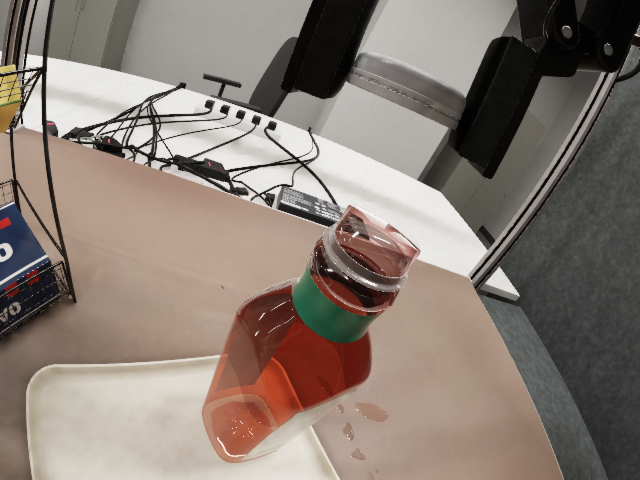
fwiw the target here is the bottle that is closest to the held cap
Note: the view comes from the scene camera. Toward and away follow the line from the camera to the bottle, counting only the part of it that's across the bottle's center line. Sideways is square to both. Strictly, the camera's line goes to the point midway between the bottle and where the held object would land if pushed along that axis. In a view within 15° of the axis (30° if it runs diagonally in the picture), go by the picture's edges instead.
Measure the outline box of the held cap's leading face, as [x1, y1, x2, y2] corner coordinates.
[346, 81, 455, 130]
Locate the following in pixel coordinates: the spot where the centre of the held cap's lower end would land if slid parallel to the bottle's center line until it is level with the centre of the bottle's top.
(341, 210)
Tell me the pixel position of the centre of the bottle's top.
(384, 228)
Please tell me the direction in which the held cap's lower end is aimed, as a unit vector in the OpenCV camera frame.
[-0.33, 0.79, 0.52]
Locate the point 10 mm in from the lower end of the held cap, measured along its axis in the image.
(412, 77)
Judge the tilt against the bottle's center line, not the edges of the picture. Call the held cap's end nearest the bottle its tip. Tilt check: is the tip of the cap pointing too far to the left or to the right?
right
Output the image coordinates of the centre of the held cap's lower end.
(401, 103)
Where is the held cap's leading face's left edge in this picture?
(348, 81)
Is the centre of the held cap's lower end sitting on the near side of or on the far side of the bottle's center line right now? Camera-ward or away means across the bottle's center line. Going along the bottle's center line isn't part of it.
near side
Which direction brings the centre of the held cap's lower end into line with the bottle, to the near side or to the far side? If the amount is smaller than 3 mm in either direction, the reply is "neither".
far side
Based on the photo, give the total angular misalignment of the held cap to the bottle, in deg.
5.4 degrees
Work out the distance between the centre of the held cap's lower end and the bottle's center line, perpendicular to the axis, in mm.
19.6 mm
